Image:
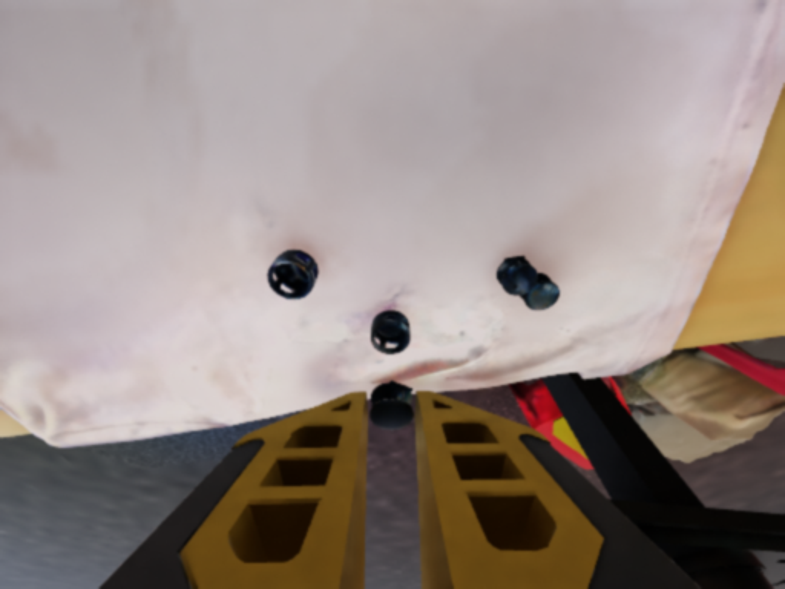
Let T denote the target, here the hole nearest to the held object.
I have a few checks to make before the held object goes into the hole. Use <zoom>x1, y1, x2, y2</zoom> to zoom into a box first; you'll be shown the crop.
<zoom>310, 330, 470, 490</zoom>
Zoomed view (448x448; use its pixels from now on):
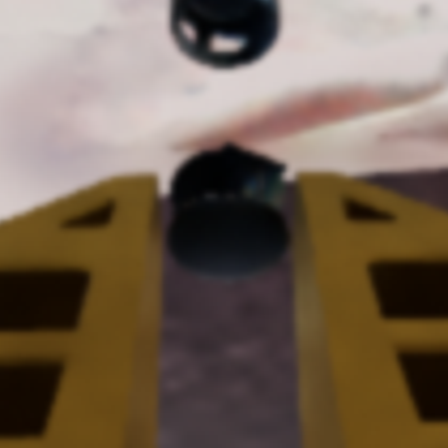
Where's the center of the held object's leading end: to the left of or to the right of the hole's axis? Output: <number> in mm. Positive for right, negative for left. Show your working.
Leading end at (227, 186), hole at (225, 29)
Gap along the axis ≈ 29.1 mm
Pushed straight in, it lands at (226, 19)
Its miss has a component of 1.1 px right
Scale that way ≈ 6.91 px/mm
Offset = 1.1 / 6.91 = 0.2 mm
=> 0.2
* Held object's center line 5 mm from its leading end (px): (228, 224)
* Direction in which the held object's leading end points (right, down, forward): [-0.01, -0.53, 0.85]
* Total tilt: 1°
